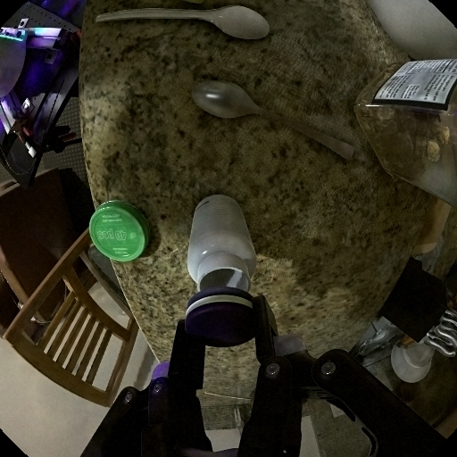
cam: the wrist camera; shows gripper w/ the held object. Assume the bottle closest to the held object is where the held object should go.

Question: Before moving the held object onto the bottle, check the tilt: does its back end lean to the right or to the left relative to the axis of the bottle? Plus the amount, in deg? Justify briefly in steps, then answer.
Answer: Leading end at (222, 310)
10 mm back along its center line: (222, 324)
If it were straight, that would be at (223, 324)
The difference has a component of 0.7 px to the left
At about 1.89 px/mm, that's 0.7 / 1.89 = 0.4 mm
Its back end leans asin(0.4 / 10) = 2° that way, so its leading end points to the right
=> 2° left

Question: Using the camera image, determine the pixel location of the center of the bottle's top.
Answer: (224, 287)

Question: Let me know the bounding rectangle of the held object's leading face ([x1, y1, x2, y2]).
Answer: [186, 285, 257, 329]

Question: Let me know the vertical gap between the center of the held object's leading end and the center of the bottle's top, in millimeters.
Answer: 19.2

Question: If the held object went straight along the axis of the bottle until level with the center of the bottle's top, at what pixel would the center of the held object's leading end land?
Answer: (220, 286)

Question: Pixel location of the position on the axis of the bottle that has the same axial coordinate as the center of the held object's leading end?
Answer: (226, 310)
